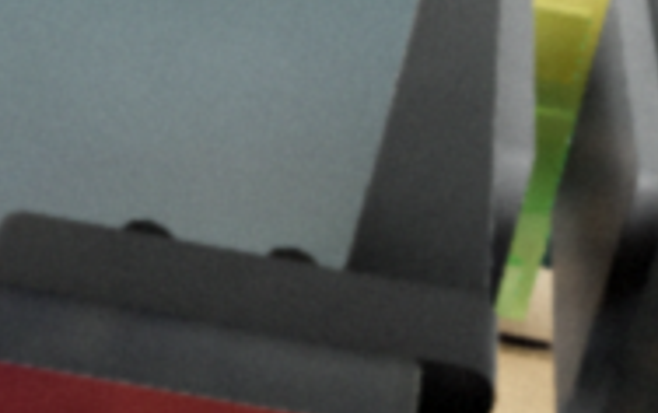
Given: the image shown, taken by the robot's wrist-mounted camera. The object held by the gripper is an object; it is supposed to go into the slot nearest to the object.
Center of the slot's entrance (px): [506, 339]
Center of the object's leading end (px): [485, 315]
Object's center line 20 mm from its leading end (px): [525, 164]
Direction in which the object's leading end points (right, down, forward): [-0.19, 0.84, 0.51]
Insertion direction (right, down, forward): [-0.20, 0.98, 0.09]
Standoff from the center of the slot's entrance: 1.5 mm
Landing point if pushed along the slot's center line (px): [482, 328]

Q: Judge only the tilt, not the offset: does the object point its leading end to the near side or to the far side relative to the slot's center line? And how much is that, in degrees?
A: 25° to the far side

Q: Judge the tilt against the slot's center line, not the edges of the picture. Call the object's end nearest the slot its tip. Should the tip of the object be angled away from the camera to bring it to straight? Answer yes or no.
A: no

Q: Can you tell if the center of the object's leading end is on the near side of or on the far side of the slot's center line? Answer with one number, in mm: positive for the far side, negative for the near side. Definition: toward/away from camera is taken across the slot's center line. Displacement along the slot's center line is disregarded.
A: 2.4

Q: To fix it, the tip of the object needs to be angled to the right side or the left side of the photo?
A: It needs to be angled to the right side.

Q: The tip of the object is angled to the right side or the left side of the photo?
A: It is angled to the left side.
